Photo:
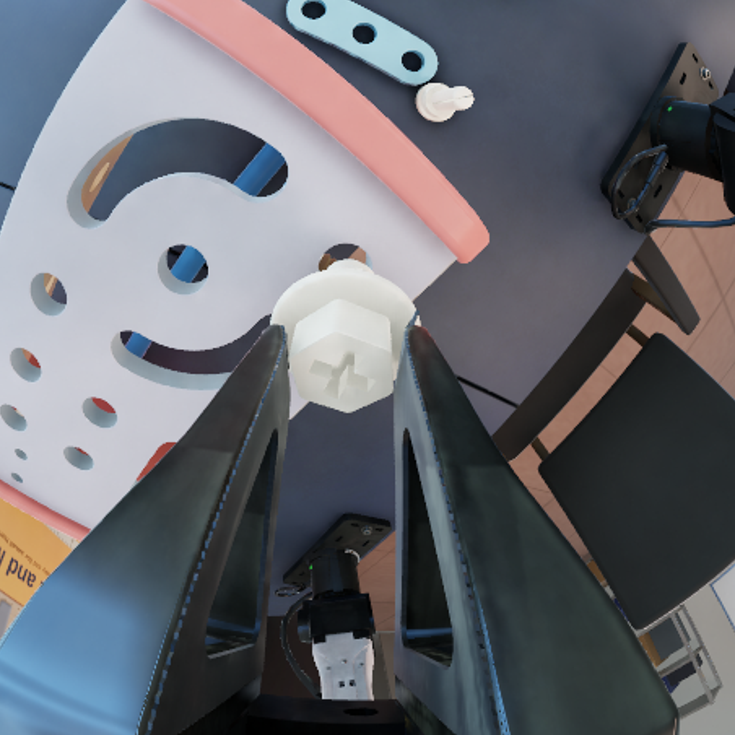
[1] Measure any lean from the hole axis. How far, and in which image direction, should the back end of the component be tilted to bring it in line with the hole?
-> 11° to the right
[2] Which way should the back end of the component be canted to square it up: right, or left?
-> It should be canted right.
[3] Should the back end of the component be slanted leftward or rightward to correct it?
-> It should be slanted rightward.
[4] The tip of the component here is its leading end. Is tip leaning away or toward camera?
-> toward
